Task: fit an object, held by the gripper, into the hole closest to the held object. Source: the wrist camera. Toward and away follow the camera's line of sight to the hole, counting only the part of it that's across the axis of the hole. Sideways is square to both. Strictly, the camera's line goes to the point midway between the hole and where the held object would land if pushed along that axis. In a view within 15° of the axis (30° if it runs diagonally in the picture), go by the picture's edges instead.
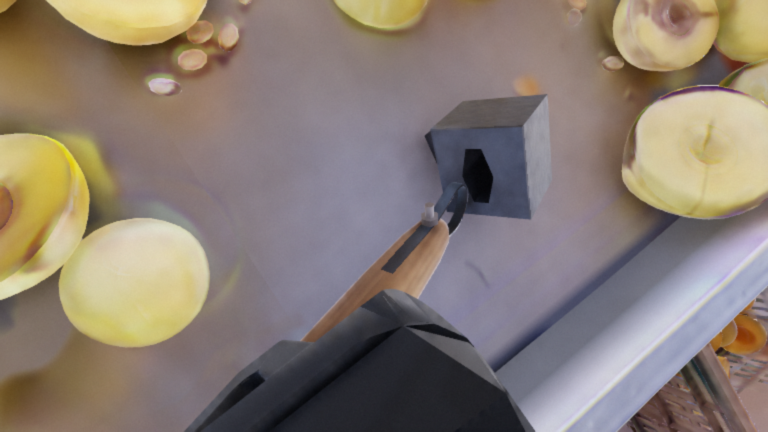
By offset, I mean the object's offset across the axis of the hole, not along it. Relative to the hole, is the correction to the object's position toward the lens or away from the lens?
Toward the lens

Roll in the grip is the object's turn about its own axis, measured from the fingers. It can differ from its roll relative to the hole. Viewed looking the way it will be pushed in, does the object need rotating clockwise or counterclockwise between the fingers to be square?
counterclockwise

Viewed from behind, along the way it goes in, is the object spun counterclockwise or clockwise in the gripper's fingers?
clockwise

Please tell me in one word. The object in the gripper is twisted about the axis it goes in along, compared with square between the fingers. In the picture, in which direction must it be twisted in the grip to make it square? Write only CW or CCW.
CCW
